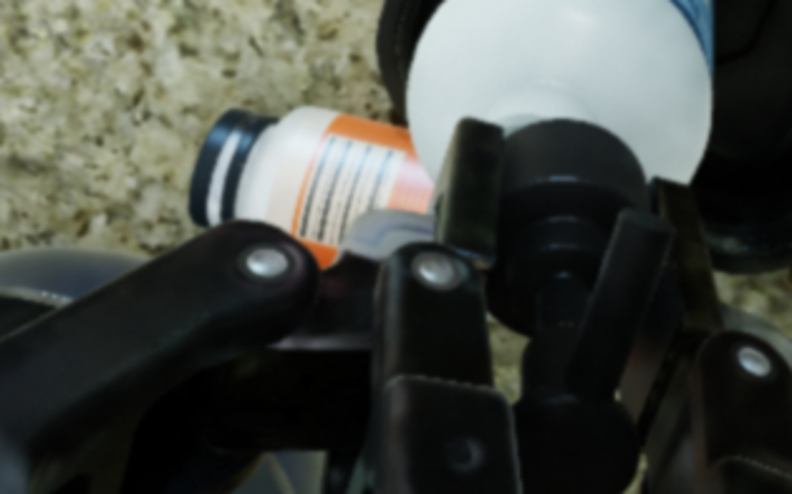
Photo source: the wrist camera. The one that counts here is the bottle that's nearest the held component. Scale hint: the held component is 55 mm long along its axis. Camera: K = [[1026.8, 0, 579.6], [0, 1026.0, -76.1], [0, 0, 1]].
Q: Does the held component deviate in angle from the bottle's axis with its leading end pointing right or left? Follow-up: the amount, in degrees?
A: Left, 10°

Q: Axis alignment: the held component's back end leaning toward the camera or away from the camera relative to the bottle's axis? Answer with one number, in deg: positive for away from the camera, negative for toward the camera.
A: 3

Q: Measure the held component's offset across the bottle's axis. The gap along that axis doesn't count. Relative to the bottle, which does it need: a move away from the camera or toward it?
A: away

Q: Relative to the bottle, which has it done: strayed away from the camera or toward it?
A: toward

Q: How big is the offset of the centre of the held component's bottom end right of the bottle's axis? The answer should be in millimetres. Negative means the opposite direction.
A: 6.4

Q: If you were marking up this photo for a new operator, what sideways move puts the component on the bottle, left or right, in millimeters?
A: Left, 6.4 mm
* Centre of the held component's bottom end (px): (561, 194)
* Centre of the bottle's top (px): (528, 176)
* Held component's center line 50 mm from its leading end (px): (567, 428)
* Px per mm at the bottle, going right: 5.5
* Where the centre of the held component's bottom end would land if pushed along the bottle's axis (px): (577, 144)
